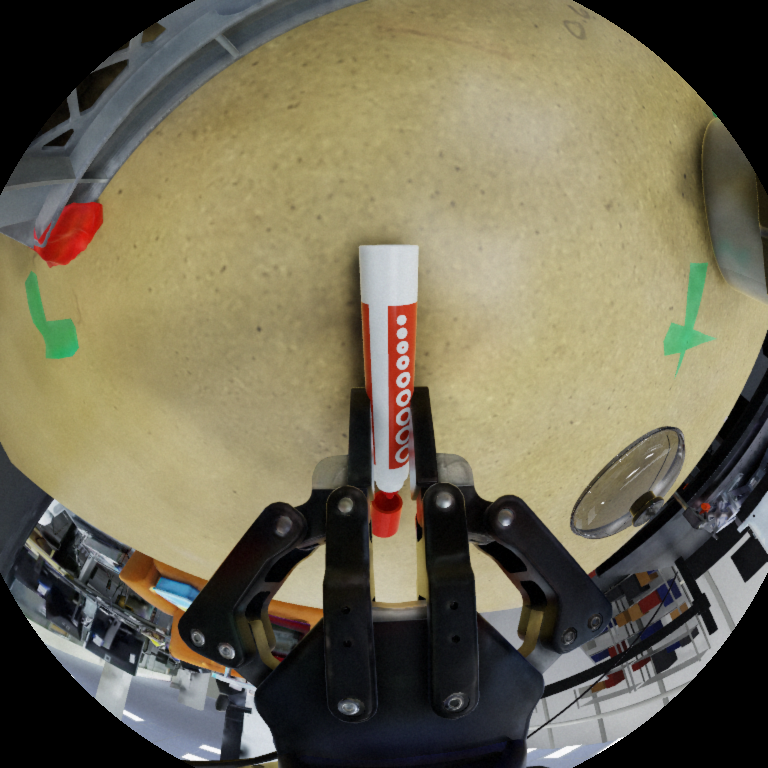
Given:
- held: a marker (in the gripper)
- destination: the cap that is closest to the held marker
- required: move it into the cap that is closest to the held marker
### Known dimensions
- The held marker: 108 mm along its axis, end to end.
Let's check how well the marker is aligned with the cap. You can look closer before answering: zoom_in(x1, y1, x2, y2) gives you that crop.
zoom_in(350, 430, 480, 560)
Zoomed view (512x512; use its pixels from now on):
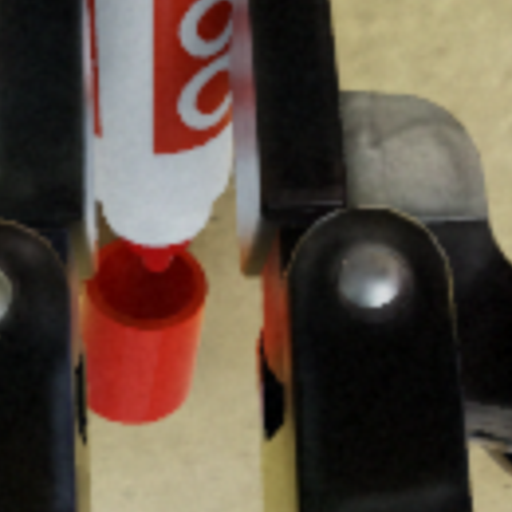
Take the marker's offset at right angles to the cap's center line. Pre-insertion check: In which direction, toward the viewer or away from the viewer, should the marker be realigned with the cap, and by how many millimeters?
Away from the viewer, 6.9 mm
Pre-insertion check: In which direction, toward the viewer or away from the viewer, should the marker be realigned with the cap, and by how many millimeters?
Away from the viewer, 6.9 mm
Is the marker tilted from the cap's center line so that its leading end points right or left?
Right
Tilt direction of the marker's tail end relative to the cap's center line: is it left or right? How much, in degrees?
Left, 6°
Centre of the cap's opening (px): (146, 280)
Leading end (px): (157, 261)
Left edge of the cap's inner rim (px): (96, 272)
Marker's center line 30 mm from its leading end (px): (156, 75)
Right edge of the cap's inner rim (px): (196, 288)
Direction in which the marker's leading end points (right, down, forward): [0.01, 0.89, 0.47]
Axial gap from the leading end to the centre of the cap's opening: 12.8 mm
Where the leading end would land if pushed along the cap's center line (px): (146, 322)
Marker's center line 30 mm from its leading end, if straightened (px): (186, 81)
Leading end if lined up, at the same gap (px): (156, 218)
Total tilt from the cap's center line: 6°
